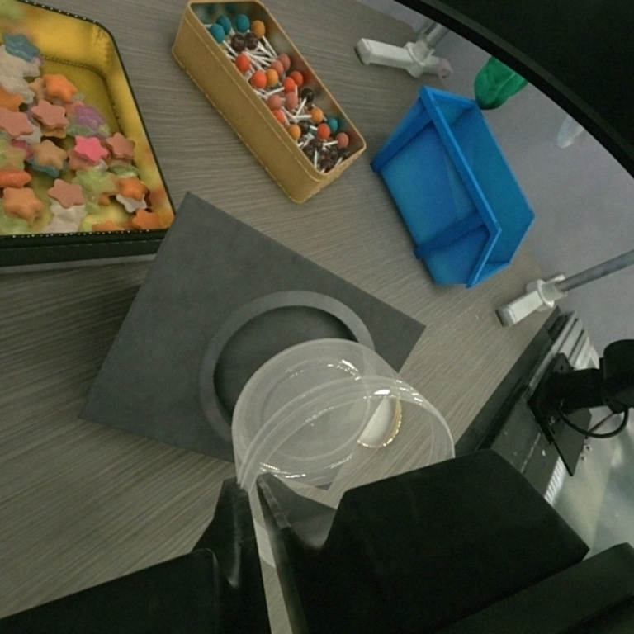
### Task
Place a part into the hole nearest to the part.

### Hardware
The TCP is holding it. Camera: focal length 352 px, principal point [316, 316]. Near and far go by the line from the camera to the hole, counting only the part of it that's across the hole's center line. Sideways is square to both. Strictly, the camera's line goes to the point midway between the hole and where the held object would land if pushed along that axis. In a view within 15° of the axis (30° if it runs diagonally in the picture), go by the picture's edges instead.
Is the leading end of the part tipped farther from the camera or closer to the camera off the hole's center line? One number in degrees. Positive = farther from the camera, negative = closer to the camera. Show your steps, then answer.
If it were straight, the part would be seen about 34° from end-on
It's seen about 39° from end-on
Its tail end leans 39 - 34 = 5° farther from the camera, so its leading end points closer to the camera
So: -5

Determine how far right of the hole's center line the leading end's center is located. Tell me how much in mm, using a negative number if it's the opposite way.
4.1

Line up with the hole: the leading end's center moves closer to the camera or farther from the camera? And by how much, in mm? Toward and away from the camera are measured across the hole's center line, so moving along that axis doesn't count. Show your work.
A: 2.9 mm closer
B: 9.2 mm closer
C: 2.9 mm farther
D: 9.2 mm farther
Leading end at [316, 410], hole at [292, 379]
Gap along the axis ≈ 21.8 mm
Pushed straight in, it lands at [305, 389]
Its miss has a component of 14.8 px farther from the camera
Scale that way ≈ 1.61 px/mm
Offset = 14.8 / 1.61 = 9.2 mm
So: B

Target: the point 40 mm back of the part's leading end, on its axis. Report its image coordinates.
[345, 469]

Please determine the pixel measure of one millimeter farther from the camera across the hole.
1.6

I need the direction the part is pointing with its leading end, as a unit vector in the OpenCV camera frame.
[-0.29, -0.34, 0.89]
